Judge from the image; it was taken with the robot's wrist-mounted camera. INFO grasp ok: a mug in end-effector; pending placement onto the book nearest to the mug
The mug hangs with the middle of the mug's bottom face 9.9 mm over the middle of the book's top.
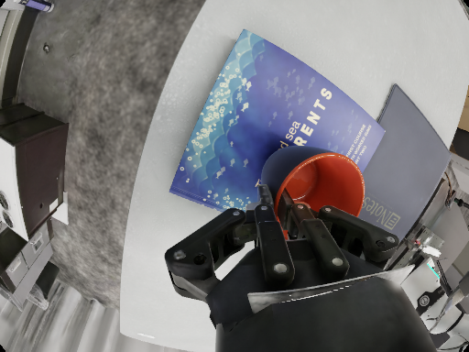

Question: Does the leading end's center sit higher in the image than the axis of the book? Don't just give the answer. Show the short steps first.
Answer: Leading end at (289, 175), book at (292, 157)
Gap along the axis ≈ 9.9 mm
Pushed straight on, it lands at (287, 172)
Its miss has a component of 15.3 px toward the bottom of the picture
Scale that way ≈ 0.77 px/mm
Offset = 15.3 / 0.77 = 19.9 mm
So: No
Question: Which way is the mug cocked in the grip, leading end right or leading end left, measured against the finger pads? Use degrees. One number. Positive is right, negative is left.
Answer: -5
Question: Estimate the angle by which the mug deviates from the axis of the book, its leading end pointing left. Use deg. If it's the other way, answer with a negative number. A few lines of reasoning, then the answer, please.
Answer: Leading end at (289, 175)
50 mm back along its center line: (307, 190)
If it were straight, that would be at (305, 196)
The difference has a component of 0.6 px right
At about 0.91 px/mm, that's 0.6 / 0.91 = 0.7 mm
Its back end leans asin(0.7 / 50) = 1° that way, so its leading end points left
So: 1
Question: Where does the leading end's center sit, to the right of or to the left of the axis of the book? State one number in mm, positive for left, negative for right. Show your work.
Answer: Leading end at (289, 175), book at (292, 157)
Gap along the axis ≈ 9.9 mm
Pushed straight on, it lands at (287, 172)
Its miss has a component of 3.3 px left
Scale that way ≈ 0.76 px/mm
Offset = 3.3 / 0.76 = 4.3 mm
So: 4.3
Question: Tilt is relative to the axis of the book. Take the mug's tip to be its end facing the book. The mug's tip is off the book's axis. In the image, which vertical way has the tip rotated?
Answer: Down
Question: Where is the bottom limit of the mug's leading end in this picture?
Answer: (287, 202)
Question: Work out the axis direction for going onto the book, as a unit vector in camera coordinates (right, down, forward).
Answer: [-0.08, -0.41, 0.91]
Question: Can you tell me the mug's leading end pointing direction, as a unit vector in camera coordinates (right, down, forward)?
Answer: [-0.09, -0.30, 0.95]
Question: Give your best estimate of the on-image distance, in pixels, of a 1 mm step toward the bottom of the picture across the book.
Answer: 0.8
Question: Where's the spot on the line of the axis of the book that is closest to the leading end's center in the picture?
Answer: (295, 159)
